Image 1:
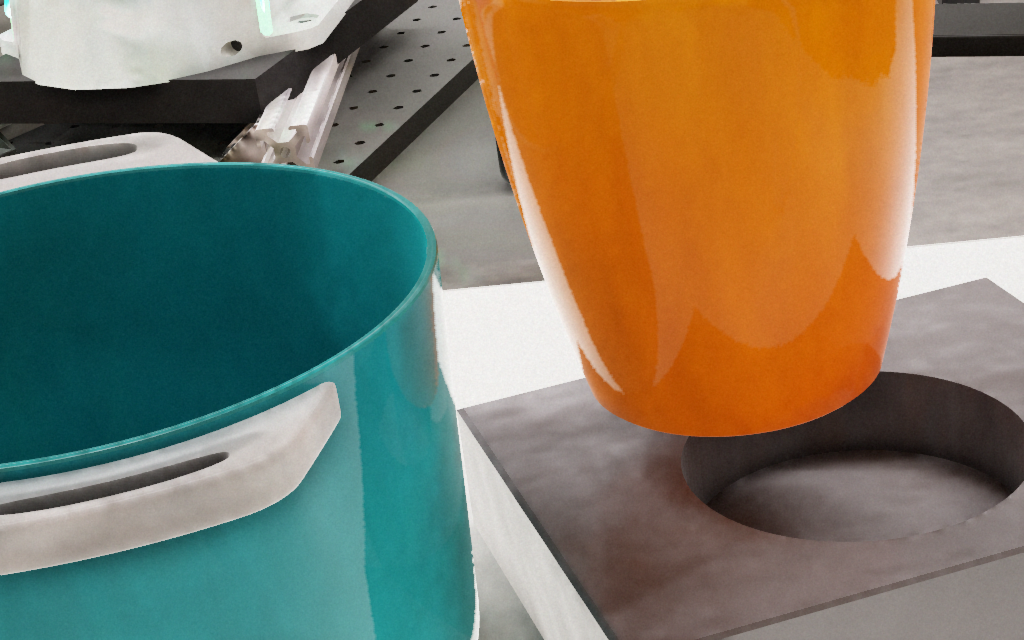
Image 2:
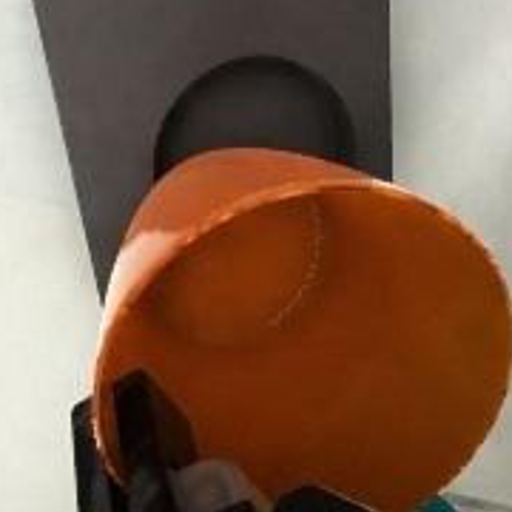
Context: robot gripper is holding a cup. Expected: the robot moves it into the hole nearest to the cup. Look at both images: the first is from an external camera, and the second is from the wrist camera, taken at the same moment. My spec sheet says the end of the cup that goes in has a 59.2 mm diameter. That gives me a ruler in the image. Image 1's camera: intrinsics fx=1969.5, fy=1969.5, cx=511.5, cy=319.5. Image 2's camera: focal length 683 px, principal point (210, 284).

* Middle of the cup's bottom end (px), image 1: (734, 369)
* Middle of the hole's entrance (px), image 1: (854, 449)
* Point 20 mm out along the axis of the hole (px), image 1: (848, 346)
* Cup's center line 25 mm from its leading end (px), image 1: (722, 239)
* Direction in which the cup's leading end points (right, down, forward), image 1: [0.13, 0.90, 0.42]
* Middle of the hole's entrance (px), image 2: (257, 164)
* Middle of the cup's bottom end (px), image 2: (225, 239)
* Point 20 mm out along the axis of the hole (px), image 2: (275, 183)
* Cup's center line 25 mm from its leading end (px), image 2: (246, 274)
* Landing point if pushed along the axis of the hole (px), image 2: (216, 223)
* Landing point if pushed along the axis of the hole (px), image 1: (740, 437)
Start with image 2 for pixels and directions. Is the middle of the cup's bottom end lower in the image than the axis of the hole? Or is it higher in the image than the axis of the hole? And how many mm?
17 mm lower
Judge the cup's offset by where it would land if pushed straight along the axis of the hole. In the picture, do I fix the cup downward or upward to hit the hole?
Fix it upward in the picture.
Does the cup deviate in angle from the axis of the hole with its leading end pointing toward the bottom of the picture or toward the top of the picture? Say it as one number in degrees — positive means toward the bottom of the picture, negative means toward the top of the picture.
-0.7
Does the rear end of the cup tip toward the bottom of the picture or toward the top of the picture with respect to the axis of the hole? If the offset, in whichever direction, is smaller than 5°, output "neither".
neither
